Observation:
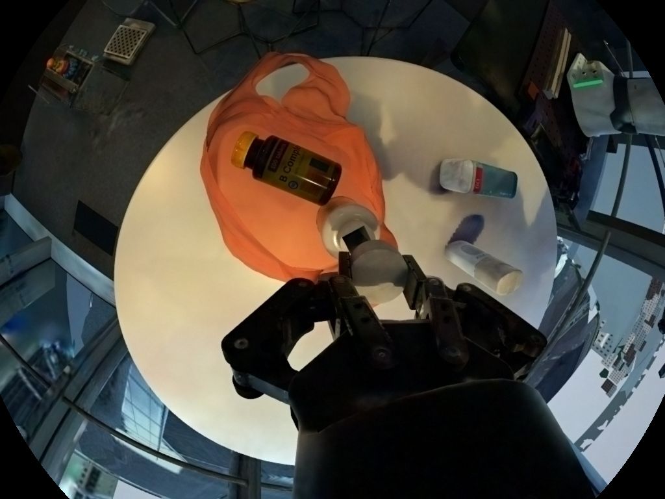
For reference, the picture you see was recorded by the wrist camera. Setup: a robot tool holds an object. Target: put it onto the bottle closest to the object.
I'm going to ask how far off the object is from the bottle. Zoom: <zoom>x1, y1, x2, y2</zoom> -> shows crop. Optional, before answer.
<zoom>310, 220, 430, 340</zoom>
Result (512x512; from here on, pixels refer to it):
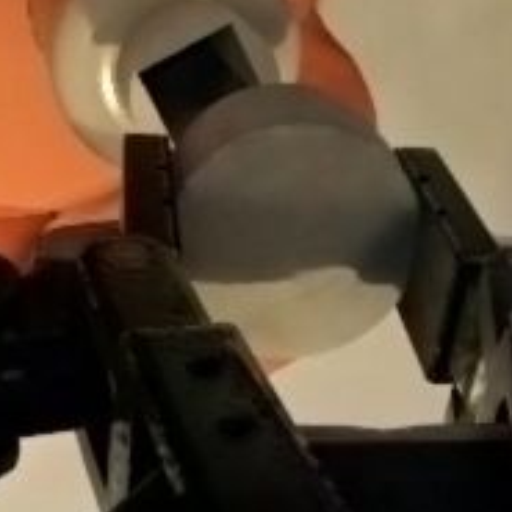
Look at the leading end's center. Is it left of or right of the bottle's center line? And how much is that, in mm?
Right, 1.3 mm
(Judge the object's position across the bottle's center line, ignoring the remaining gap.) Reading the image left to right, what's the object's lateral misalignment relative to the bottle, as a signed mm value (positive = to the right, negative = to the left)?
+1.3 mm
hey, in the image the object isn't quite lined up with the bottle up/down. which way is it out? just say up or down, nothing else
down
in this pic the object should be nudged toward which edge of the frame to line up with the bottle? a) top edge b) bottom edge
a
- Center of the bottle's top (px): [206, 92]
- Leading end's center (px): [278, 193]
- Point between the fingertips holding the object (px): [275, 194]
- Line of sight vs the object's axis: 27°
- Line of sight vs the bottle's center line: 22°
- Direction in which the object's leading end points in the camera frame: [0.02, -0.38, 0.93]
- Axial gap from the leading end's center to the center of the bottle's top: 43.2 mm
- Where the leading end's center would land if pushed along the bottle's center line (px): [212, 111]
